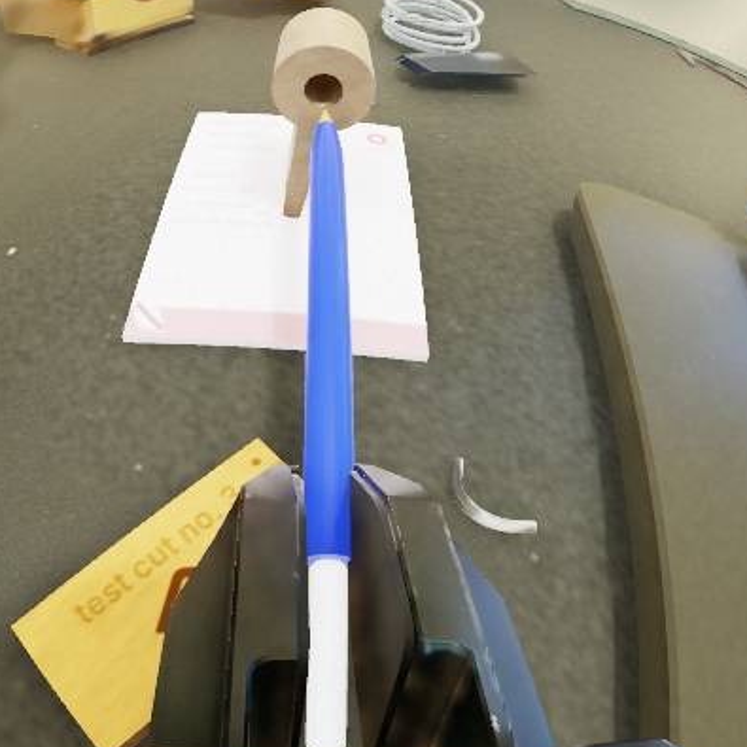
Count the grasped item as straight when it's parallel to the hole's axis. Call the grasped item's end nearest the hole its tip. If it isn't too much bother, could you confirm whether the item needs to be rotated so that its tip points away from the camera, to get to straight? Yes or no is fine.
Yes

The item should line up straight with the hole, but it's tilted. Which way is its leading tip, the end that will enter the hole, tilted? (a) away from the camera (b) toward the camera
b

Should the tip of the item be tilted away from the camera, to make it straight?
Yes

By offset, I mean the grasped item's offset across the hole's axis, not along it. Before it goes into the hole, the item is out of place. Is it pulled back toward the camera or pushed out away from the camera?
Pushed out
